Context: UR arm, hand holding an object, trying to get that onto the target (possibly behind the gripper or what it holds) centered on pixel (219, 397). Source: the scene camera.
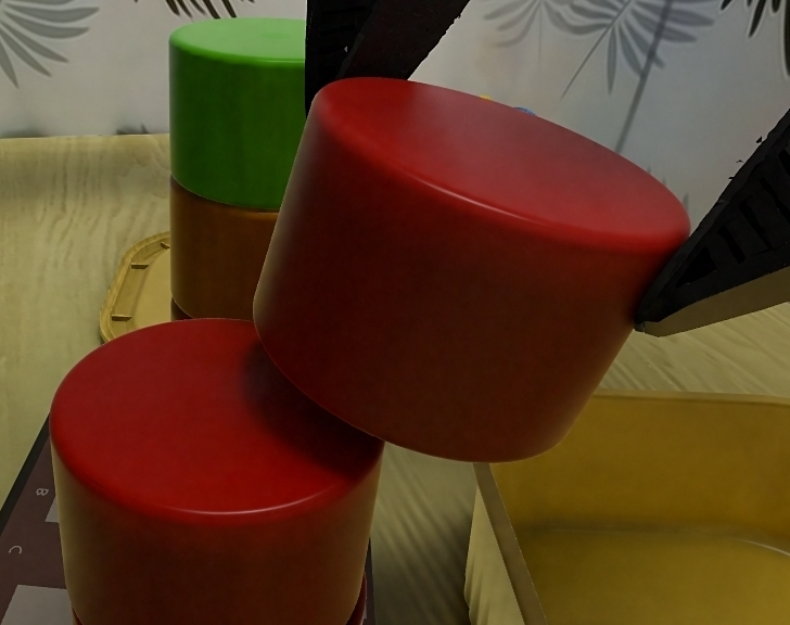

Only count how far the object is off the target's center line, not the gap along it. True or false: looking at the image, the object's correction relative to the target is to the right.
False
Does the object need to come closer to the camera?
Yes.
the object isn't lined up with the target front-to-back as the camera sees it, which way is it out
back, away from the camera
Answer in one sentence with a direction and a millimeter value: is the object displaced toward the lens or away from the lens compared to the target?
It is displaced 9.5 mm away from the lens.
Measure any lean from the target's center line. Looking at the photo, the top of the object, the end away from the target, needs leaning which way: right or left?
left
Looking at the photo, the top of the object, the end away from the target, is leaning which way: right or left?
right
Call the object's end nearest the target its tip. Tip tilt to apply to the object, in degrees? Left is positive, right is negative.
-12°
